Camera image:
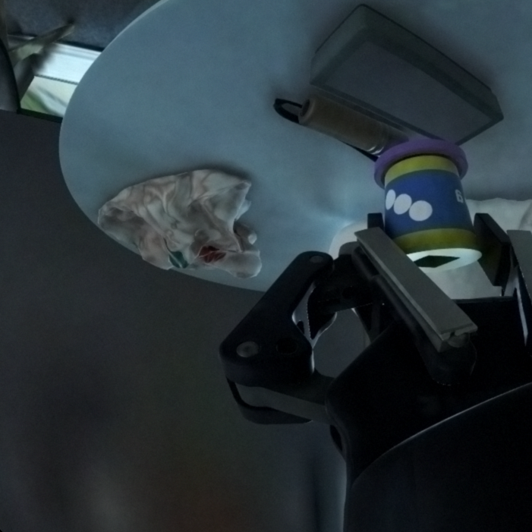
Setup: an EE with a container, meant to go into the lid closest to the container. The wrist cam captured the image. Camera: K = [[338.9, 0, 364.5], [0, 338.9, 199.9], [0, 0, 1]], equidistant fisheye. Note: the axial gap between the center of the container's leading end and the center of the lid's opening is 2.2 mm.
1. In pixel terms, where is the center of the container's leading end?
[420, 173]

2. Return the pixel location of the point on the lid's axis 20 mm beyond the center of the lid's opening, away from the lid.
[425, 209]

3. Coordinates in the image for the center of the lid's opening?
[421, 175]

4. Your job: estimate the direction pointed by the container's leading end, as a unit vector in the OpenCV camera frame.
[-0.05, -0.91, 0.41]

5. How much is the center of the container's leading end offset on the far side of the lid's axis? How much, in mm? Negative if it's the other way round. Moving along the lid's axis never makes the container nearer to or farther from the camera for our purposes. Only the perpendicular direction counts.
-5.7

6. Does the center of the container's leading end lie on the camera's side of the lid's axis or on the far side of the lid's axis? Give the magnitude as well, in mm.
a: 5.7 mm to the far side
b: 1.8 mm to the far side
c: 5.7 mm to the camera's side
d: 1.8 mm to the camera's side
c

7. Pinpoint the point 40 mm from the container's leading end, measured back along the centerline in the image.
[430, 248]

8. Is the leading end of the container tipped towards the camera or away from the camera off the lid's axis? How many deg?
towards, 1°

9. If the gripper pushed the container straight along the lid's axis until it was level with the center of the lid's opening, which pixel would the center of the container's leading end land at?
[420, 170]

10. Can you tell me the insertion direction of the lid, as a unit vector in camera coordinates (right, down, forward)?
[-0.03, -0.90, 0.43]

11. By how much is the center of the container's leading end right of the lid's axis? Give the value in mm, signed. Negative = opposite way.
-0.2

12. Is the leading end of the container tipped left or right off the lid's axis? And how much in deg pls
left, 1°

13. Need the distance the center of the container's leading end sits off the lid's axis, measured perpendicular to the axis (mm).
5.7 mm
